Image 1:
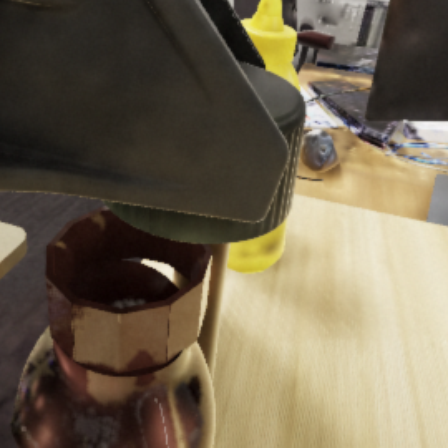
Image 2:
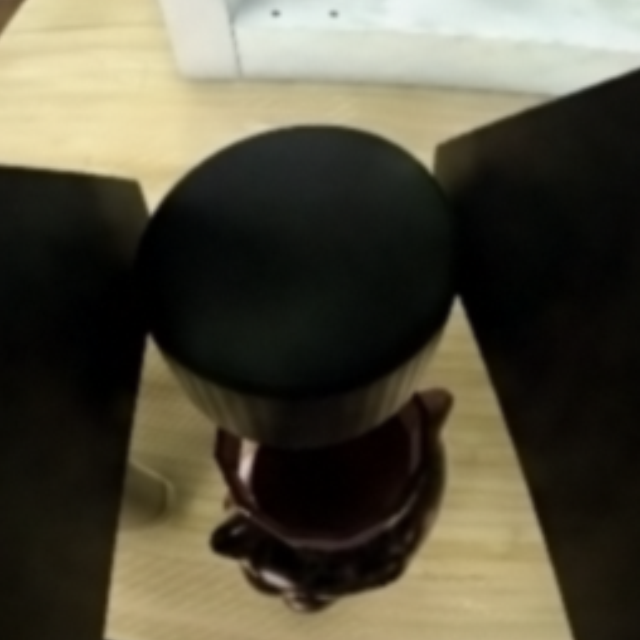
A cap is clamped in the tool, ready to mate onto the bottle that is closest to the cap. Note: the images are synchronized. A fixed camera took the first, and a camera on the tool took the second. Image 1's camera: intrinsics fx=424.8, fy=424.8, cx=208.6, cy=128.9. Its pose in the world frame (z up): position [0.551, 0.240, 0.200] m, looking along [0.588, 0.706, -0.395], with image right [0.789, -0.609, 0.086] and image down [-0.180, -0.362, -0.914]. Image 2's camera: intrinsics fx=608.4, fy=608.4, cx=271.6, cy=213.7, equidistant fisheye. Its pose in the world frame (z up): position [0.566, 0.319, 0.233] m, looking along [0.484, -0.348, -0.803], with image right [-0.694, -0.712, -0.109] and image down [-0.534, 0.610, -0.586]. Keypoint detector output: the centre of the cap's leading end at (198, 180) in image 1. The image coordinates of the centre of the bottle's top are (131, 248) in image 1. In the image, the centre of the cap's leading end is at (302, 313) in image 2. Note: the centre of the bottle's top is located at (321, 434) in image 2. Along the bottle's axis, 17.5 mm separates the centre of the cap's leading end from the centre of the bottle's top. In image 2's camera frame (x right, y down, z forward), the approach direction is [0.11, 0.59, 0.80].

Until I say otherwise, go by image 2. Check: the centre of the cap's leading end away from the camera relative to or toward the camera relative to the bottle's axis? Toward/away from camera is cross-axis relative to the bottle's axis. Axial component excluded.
Away
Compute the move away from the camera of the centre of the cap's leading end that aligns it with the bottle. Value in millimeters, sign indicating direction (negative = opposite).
-12.7
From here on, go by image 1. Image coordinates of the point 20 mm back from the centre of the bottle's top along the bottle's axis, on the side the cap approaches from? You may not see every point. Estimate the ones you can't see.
(132, 163)
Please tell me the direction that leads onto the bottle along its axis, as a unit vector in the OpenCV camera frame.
[-0.09, 0.91, 0.40]
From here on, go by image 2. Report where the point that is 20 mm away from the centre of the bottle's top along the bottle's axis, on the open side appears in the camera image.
(315, 393)
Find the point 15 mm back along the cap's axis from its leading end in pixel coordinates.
(295, 257)
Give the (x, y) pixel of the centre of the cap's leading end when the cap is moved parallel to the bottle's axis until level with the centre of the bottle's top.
(309, 360)
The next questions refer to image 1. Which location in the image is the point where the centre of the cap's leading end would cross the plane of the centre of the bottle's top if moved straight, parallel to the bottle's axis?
(192, 252)
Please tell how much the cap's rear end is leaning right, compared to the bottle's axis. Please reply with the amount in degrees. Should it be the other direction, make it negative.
-1
